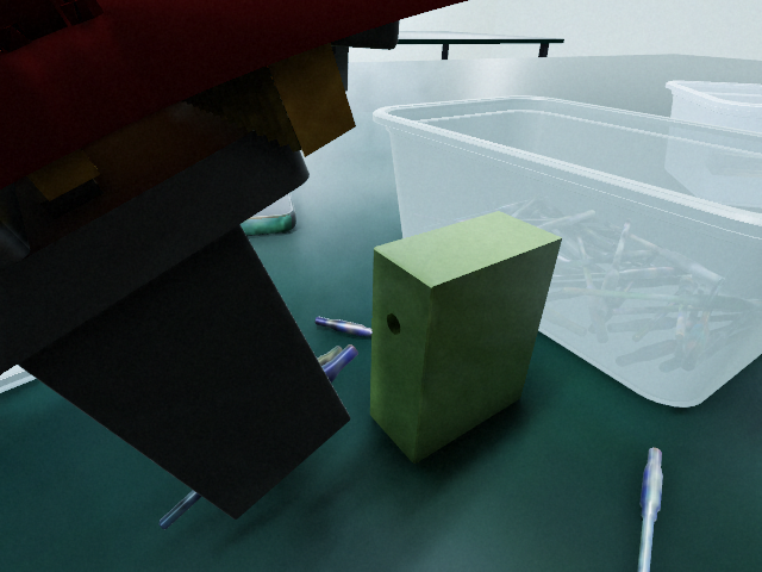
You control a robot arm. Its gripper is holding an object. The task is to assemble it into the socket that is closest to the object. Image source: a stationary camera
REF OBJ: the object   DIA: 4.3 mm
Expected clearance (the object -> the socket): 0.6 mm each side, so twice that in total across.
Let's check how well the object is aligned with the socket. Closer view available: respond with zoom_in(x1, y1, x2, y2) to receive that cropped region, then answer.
zoom_in(310, 280, 440, 410)
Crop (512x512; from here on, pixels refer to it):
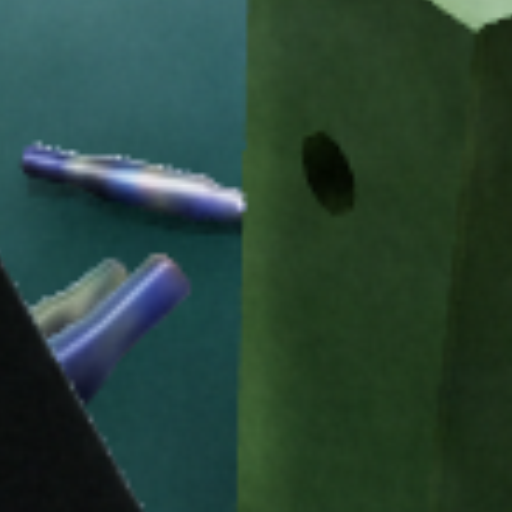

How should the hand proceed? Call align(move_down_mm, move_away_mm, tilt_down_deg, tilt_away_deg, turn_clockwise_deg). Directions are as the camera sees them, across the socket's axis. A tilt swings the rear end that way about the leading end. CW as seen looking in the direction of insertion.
align(-1.8, -0.9, -20, -16, 0)
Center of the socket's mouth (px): x=328, y=173
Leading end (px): x=176, y=269
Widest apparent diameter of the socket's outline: 90 px
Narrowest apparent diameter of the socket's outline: 45 px
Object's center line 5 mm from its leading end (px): x=112, y=329
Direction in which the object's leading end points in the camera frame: [0.72, -0.64, 0.27]
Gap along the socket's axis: 11.2 mm
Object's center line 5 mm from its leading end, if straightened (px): x=101, y=301
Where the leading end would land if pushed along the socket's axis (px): x=332, y=204
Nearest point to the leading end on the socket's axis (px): x=171, y=238
